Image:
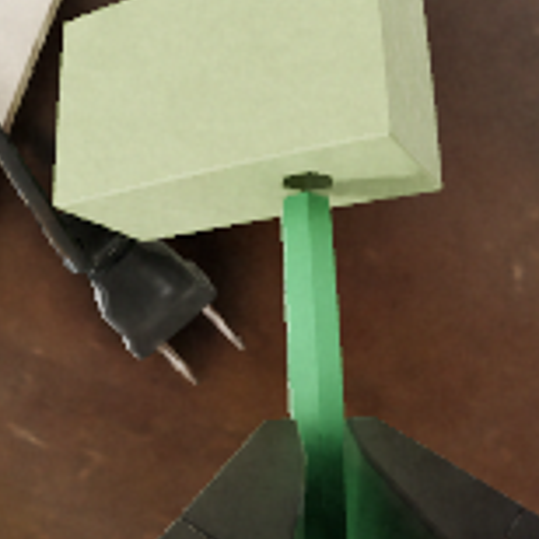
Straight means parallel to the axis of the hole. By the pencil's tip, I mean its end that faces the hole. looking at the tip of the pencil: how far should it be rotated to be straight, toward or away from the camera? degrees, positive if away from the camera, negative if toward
-13.7°
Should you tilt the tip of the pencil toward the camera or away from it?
toward
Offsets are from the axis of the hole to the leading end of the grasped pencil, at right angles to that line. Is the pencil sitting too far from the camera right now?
Yes
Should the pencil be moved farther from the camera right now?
No
